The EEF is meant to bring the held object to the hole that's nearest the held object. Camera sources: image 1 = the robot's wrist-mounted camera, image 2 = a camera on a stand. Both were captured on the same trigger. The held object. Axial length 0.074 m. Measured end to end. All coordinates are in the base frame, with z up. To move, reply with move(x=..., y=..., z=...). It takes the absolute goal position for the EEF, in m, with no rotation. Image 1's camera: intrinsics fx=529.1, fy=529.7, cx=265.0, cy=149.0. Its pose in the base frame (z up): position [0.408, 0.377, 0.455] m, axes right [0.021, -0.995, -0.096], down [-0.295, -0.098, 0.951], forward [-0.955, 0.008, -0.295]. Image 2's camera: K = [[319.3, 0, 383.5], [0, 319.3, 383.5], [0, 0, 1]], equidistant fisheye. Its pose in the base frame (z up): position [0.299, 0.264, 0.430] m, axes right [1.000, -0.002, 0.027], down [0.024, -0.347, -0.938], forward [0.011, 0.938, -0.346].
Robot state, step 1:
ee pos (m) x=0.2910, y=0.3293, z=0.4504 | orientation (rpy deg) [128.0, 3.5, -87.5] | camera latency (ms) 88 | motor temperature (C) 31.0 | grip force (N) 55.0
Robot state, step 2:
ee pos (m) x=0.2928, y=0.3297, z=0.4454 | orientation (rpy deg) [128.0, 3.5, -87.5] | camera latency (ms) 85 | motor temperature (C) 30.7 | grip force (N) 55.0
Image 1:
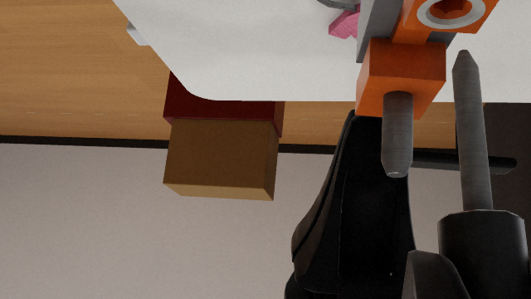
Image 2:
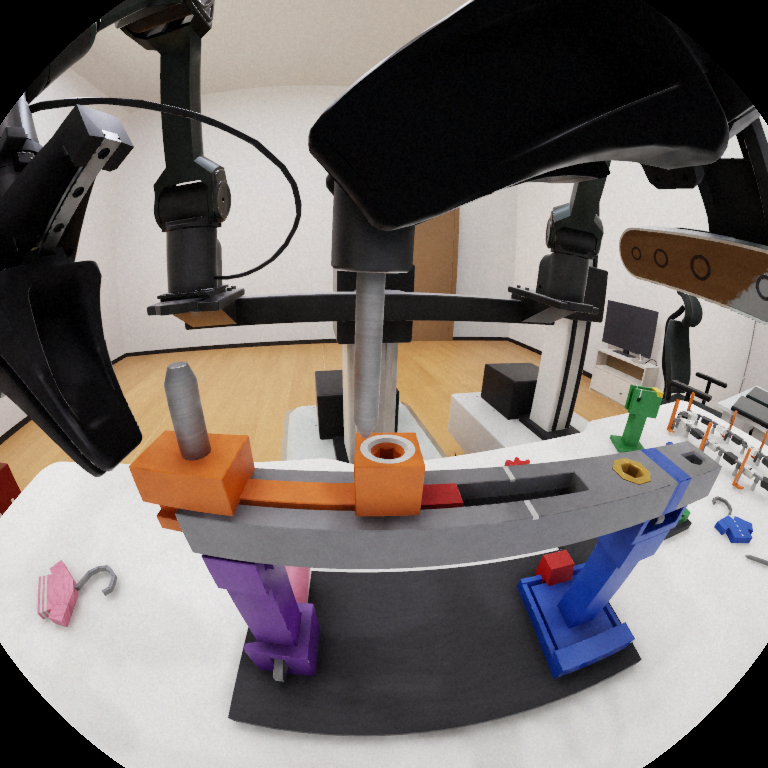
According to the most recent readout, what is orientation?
[128.0, 3.5, -87.5]

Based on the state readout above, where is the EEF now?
x=0.2928, y=0.3297, z=0.4454

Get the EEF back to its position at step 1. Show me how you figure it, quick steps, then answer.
Now at x=0.2928, y=0.3297, z=0.4454
Move by x=-0.0018, y=-0.0004, z=0.0050
x: 0.2928 - 0.0018 = 0.2910
y: 0.3297 - 0.0004 = 0.3293
z: 0.4454 + 0.0050 = 0.4504
Final answer: move(x=0.2910, y=0.3293, z=0.4504)

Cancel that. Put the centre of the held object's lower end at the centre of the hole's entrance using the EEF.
move(x=0.2987, y=0.3348, z=0.4391)
